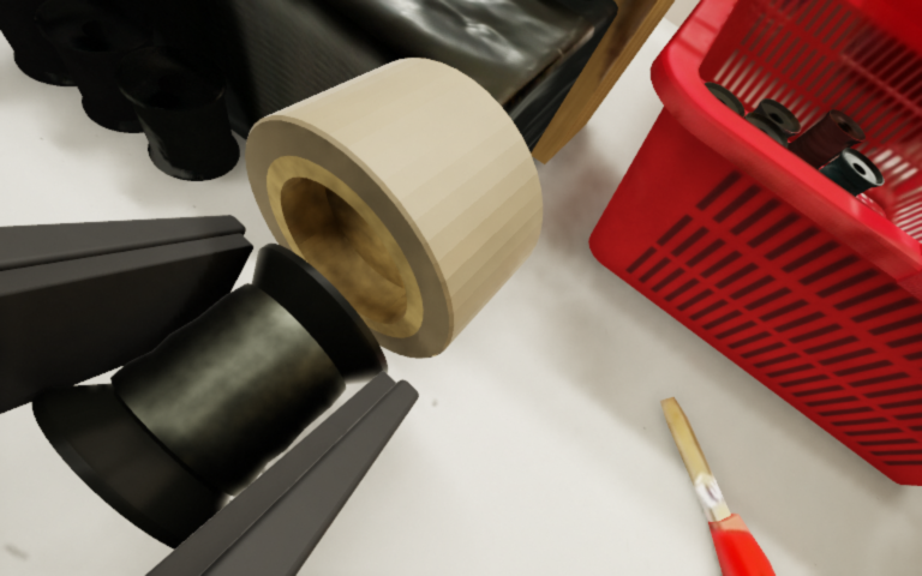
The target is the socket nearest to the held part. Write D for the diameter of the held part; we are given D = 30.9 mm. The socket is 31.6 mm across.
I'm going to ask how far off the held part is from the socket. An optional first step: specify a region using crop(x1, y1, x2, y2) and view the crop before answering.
crop(20, 40, 520, 540)
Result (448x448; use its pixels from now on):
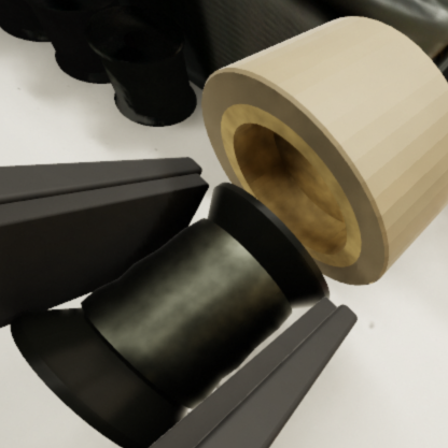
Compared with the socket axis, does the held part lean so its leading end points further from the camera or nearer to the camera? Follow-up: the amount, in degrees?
Nearer, 3°
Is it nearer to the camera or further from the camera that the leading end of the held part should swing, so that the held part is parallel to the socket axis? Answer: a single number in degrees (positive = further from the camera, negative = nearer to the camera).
3
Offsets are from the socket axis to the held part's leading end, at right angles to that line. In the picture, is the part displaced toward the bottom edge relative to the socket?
Yes
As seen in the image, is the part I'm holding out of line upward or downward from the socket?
downward
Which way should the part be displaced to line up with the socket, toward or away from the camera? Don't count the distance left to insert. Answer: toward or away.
toward
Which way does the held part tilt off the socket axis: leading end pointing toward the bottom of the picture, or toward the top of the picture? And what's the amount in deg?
0°
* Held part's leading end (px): (273, 246)
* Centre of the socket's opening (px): (288, 195)
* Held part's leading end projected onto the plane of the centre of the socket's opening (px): (304, 221)
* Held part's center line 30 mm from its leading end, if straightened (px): (124, 368)
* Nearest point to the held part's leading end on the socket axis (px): (254, 220)
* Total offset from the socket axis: 6.7 mm
